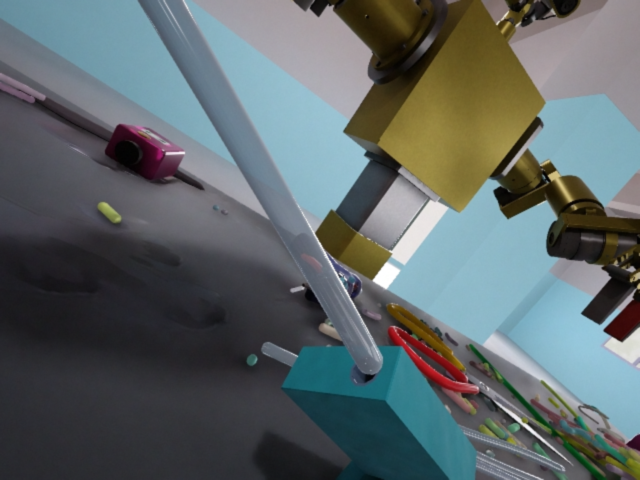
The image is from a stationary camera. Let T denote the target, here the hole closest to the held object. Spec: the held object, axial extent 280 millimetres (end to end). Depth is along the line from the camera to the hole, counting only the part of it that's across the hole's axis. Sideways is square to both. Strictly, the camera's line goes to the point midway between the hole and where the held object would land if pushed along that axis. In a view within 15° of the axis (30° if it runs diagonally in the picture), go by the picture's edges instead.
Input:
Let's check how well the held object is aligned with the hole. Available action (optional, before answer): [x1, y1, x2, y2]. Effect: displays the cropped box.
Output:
[290, 240, 440, 390]
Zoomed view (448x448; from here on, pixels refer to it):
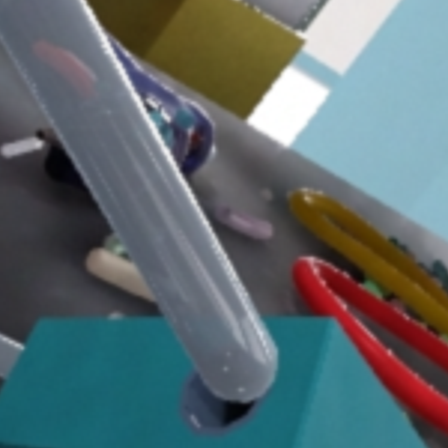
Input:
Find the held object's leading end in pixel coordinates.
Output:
[251, 384]
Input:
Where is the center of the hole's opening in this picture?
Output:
[224, 387]
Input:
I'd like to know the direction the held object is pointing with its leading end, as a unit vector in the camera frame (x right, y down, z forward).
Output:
[0.46, 0.83, 0.31]
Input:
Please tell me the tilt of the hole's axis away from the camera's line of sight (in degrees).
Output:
47
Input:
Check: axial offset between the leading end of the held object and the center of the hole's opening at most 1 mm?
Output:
yes
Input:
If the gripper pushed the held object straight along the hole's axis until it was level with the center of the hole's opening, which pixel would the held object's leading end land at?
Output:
[255, 389]
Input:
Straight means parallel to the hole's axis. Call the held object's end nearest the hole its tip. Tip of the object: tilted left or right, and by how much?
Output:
Left by 7°
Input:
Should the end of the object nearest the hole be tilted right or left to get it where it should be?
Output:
right
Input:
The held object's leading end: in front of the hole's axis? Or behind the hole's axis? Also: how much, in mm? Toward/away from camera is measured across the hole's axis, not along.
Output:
2.7 mm in front
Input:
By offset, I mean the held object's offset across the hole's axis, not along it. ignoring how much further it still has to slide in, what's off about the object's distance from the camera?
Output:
it's too close
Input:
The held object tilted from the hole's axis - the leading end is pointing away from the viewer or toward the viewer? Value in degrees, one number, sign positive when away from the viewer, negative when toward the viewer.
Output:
-1
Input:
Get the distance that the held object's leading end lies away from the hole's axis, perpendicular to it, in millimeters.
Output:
3.3
